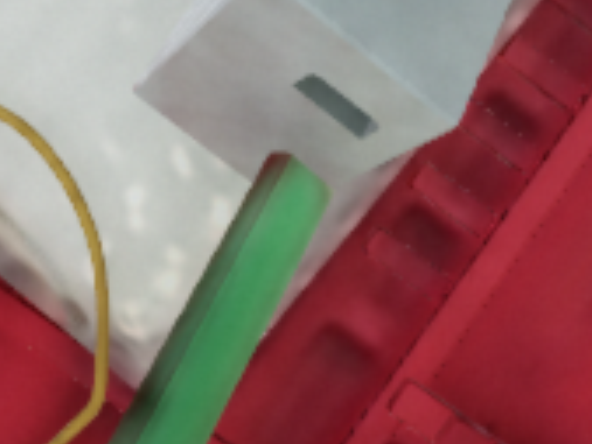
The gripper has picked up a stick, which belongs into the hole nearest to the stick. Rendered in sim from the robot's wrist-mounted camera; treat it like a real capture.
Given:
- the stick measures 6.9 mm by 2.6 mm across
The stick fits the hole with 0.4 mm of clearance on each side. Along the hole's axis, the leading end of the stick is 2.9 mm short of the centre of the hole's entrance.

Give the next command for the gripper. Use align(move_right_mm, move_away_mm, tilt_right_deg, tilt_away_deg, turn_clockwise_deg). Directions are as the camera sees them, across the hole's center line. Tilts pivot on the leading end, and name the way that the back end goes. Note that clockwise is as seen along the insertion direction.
align(-0.4, -6.0, 0, 1, -25)
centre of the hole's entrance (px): (337, 106)
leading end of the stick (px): (311, 167)
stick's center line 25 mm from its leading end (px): (171, 428)
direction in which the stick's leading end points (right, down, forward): [0.44, -0.68, 0.58]
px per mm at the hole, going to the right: 12.1
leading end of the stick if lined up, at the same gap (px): (324, 131)
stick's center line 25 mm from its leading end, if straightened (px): (172, 432)
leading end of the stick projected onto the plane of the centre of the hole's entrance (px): (324, 142)
